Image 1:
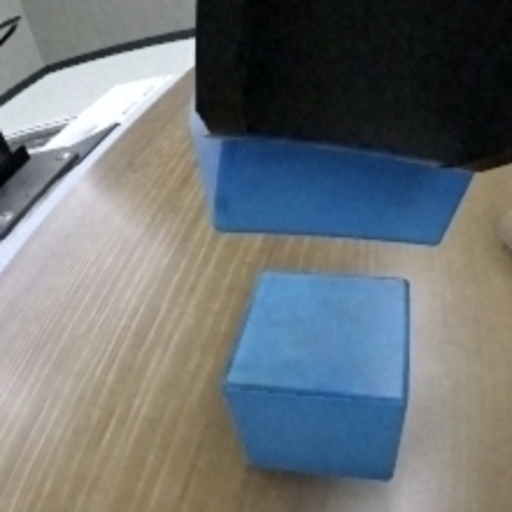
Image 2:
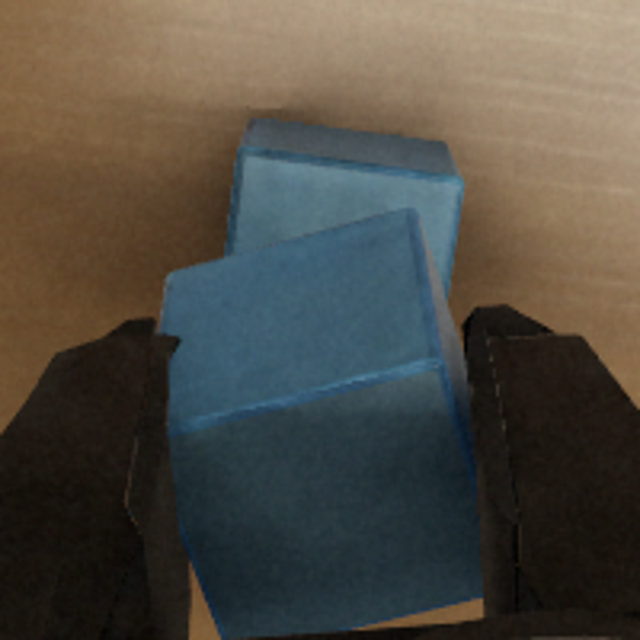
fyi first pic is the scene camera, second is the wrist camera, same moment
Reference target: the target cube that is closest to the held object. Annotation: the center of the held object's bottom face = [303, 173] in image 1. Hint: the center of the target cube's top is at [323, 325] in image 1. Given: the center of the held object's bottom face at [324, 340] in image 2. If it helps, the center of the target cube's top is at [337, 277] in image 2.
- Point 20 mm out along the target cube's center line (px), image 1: [313, 232]
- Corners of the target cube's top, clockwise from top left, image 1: [257, 268], [411, 274], [409, 404], [217, 388]
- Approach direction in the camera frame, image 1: [0.18, 0.60, 0.78]
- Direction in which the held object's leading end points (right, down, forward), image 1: [-0.15, 0.59, 0.79]
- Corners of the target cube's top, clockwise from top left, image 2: [235, 145], [467, 173], [438, 407], [207, 380]
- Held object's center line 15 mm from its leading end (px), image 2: [326, 426]
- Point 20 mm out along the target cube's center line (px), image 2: [338, 317]
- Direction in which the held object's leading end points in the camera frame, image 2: [-0.03, -0.37, 0.93]
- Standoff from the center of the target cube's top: 30.6 mm
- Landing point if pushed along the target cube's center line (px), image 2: [325, 275]
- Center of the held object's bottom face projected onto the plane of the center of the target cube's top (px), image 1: [321, 332]
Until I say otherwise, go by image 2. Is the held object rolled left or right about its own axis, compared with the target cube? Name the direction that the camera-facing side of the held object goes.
Left
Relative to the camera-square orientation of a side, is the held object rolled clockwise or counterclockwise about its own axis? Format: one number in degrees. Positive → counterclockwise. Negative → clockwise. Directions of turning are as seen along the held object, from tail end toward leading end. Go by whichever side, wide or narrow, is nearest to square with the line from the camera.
15
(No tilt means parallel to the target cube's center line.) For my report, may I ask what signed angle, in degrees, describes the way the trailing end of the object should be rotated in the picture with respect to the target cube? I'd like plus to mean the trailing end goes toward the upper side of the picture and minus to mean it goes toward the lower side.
+19°
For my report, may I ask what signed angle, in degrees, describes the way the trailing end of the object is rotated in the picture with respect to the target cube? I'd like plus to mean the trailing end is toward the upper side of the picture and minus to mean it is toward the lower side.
-19°
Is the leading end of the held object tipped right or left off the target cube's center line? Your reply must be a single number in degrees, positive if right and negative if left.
-1
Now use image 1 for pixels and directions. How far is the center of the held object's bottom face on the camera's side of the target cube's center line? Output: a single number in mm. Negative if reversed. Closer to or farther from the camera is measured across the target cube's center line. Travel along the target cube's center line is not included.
1.5
